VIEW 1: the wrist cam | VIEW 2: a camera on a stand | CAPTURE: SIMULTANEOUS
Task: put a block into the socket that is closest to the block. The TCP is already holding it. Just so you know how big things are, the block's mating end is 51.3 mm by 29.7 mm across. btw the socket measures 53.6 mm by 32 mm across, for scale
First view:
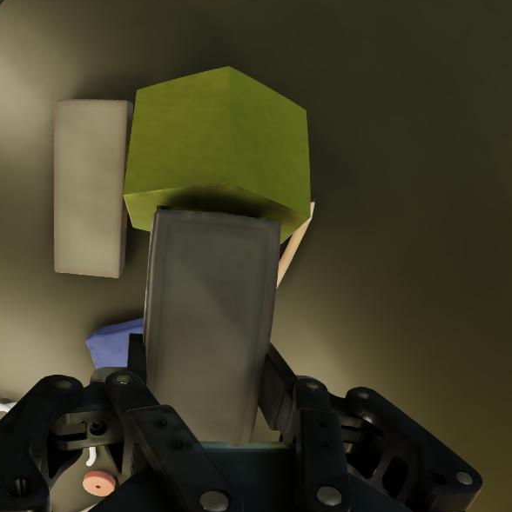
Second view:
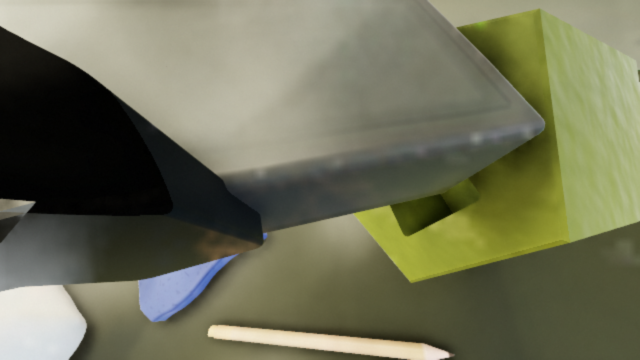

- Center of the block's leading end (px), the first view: (213, 215)
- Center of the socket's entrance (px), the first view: (212, 222)
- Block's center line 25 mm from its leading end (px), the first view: (208, 275)
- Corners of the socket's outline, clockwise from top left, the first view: (156, 204), (275, 219), (259, 237), (158, 226)
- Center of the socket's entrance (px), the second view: (399, 158)
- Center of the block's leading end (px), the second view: (433, 95)
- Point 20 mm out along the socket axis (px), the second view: (355, 157)
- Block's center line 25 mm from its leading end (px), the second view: (351, 104)
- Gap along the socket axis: 0.0054 m
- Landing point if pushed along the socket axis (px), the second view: (447, 97)
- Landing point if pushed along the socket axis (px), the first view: (214, 203)
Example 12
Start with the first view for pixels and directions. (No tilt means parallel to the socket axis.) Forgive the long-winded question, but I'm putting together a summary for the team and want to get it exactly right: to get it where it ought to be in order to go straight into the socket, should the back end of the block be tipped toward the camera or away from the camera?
Toward
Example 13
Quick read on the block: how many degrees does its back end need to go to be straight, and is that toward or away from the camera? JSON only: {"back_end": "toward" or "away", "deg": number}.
{"back_end": "toward", "deg": 13.6}
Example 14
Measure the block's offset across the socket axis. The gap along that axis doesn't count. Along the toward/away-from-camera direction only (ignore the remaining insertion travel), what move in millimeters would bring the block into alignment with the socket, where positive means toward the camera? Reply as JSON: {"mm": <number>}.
{"mm": -25.1}
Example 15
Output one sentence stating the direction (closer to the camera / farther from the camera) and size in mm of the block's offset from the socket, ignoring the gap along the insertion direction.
The block is 25.1 mm closer to the camera.
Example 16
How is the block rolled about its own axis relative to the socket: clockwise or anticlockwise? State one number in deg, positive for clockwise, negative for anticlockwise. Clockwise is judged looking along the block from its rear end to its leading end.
5.8
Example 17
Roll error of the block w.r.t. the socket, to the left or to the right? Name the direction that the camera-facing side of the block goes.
Right
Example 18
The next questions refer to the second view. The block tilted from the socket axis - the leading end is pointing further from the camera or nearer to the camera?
Nearer
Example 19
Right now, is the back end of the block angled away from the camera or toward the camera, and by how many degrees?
Away from the camera, 7.9 degrees
